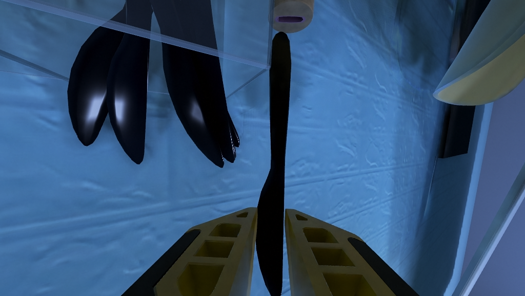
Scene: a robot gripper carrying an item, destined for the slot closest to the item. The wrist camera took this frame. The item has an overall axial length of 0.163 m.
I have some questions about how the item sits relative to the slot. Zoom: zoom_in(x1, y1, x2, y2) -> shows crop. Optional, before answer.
zoom_in(220, 0, 340, 120)
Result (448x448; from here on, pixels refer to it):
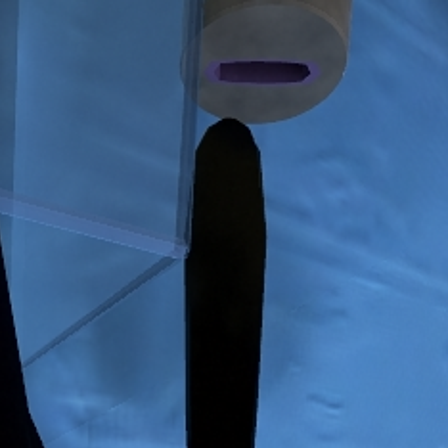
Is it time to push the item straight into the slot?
No. Swing the item's back end 9° away from the camera, pivoting on its leading end. Move the item 5 mm right. Then guide it straight in.
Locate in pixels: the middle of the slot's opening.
[261, 72]
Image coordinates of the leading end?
[229, 123]
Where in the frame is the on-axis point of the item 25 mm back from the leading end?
[221, 265]
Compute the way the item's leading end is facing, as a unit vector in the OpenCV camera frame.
[0.06, -1.00, 0.05]
